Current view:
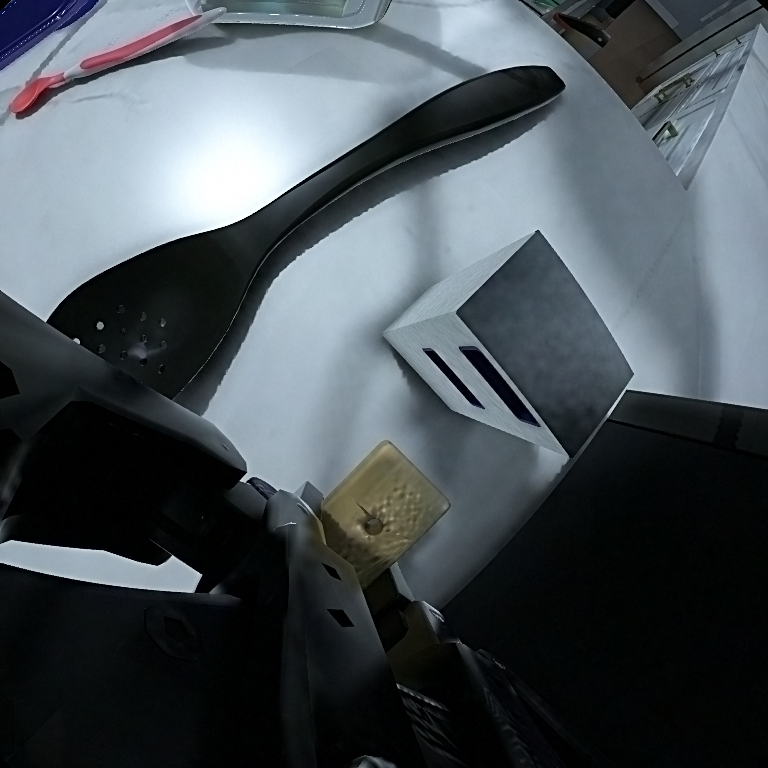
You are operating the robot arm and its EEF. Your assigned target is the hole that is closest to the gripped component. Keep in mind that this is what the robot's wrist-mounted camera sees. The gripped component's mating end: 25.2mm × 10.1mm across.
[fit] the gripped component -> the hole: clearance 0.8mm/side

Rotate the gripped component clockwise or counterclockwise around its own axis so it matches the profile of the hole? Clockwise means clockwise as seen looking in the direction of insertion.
clockwise

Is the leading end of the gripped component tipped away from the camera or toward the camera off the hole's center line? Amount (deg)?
0.8° away

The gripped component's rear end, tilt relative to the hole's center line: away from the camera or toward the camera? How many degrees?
0.8° toward

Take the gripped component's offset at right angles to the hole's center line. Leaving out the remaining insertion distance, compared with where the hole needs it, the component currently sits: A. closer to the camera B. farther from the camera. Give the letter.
B

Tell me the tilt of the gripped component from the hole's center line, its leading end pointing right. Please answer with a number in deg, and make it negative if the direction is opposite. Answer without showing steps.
-0.3
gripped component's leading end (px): (419, 470)
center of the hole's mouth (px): (500, 387)
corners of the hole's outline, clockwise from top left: (460, 350), (479, 349), (539, 424), (516, 417)
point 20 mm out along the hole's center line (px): (448, 441)
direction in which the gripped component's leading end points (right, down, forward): [0.71, -0.70, 0.09]
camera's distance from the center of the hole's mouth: 9.9 cm
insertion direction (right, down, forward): [0.71, -0.70, 0.08]
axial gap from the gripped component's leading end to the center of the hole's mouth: 30.5 mm
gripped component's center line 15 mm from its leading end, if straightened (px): (380, 508)
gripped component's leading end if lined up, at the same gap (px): (420, 470)
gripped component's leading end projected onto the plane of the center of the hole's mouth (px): (496, 390)
